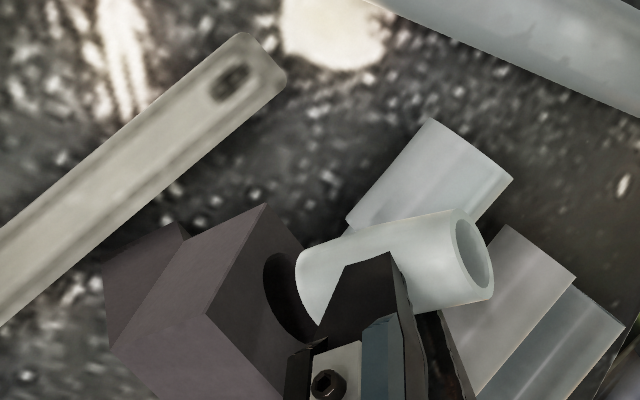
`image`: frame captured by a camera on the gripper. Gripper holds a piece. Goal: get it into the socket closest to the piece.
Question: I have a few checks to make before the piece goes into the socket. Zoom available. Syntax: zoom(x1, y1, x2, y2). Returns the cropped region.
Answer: zoom(180, 40, 540, 400)
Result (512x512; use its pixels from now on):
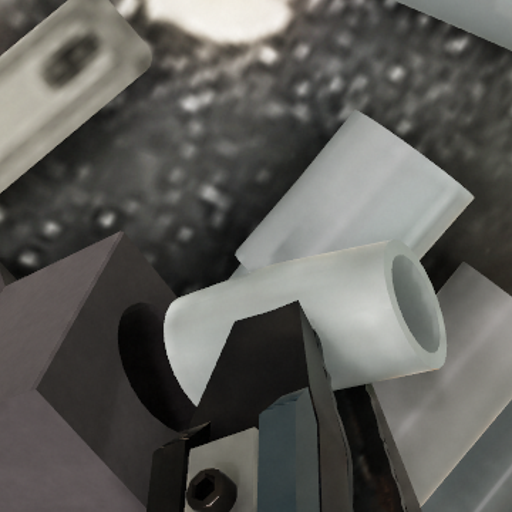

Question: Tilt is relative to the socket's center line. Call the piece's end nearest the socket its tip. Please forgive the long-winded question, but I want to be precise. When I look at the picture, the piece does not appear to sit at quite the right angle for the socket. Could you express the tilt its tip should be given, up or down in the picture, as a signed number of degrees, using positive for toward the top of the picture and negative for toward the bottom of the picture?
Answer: -5°

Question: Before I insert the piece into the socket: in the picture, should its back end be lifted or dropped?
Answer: Lifted

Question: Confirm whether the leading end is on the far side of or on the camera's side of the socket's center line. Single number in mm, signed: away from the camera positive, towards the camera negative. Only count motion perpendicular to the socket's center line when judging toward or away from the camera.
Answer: 2

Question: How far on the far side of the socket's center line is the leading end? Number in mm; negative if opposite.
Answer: 2

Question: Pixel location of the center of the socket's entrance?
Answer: x=165, y=368

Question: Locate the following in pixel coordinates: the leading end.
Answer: x=204, y=357

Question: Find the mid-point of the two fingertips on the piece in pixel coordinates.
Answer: x=302, y=305

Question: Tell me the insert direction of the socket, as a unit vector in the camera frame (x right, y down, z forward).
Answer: [-0.77, 0.35, 0.52]

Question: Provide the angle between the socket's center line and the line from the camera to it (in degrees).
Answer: 53 deg

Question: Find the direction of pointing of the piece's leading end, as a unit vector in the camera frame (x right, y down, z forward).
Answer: [-0.79, 0.28, 0.55]

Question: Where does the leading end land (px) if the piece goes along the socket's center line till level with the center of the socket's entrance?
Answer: x=173, y=369
